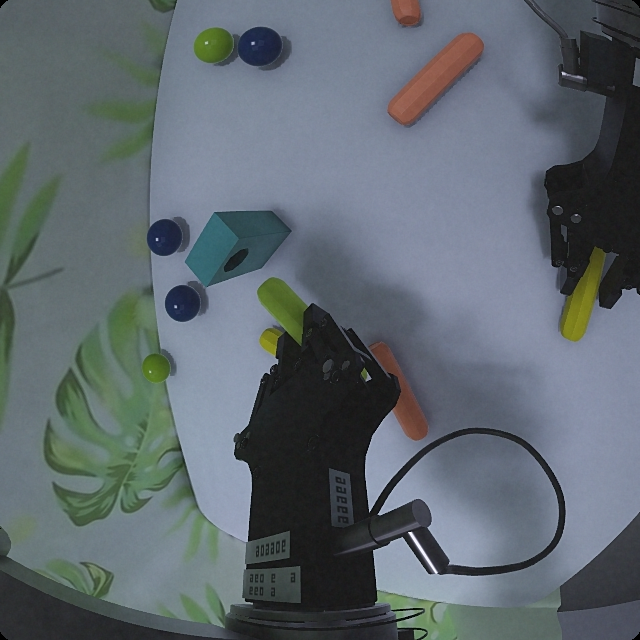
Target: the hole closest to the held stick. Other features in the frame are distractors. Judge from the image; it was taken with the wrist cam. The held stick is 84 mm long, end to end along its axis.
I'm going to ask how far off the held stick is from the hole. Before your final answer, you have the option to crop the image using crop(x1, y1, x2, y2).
crop(190, 220, 330, 360)
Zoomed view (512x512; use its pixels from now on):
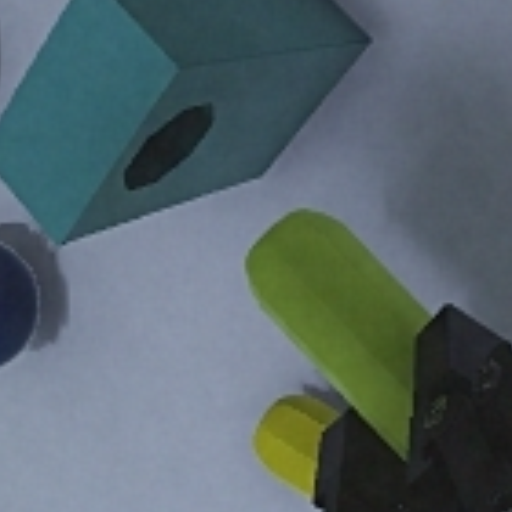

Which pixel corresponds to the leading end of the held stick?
(273, 236)

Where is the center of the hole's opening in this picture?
(169, 147)

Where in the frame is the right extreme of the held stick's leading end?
(306, 205)

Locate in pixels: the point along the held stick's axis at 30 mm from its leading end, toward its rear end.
(395, 365)

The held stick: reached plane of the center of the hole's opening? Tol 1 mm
No

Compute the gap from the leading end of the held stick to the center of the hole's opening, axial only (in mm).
23.2 mm

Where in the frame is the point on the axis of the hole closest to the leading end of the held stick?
(258, 244)

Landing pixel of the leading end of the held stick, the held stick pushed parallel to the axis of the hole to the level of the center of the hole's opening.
(186, 141)

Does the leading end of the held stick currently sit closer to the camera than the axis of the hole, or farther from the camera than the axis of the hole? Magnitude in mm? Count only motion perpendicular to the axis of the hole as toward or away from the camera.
Farther, 3.5 mm

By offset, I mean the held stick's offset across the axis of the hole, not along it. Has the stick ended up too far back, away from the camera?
Yes
